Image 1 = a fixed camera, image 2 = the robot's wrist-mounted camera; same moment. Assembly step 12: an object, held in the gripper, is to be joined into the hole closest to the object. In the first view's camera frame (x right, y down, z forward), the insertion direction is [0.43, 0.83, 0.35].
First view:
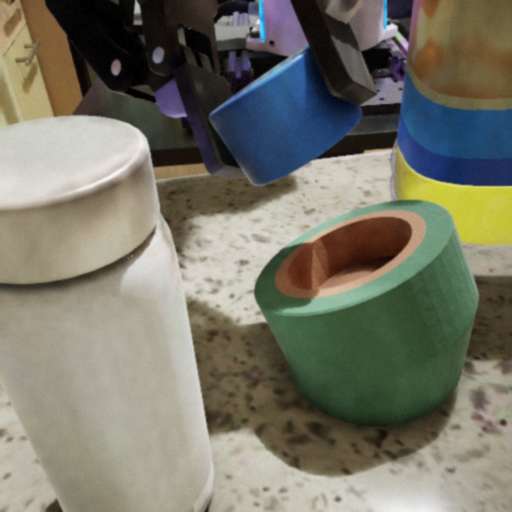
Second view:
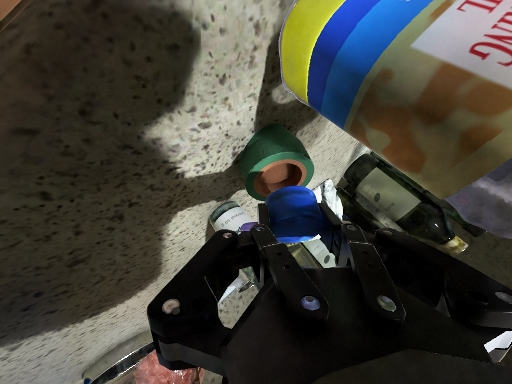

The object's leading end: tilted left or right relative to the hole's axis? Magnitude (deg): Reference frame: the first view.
8° right
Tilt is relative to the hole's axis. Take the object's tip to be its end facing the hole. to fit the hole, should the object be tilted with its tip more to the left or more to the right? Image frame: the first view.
left
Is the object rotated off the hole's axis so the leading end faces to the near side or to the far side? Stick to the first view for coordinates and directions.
near side
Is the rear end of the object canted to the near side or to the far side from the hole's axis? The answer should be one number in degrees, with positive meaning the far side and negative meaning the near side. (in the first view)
2
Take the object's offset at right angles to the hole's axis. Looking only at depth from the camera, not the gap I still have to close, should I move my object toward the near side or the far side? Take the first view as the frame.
Toward the near side.
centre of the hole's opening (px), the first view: [347, 250]
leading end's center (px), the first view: [307, 150]
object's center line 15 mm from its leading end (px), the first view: [282, 110]
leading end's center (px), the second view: [289, 201]
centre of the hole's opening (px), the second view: [280, 180]
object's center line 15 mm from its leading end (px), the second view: [292, 217]
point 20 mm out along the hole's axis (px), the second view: [286, 196]
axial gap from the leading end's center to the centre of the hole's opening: 33 mm
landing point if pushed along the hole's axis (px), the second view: [278, 172]
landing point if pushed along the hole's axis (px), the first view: [345, 237]
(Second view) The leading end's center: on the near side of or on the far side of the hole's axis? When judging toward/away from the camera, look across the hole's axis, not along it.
near side
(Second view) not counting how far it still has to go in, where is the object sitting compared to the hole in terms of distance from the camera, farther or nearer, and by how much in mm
nearer, 11 mm
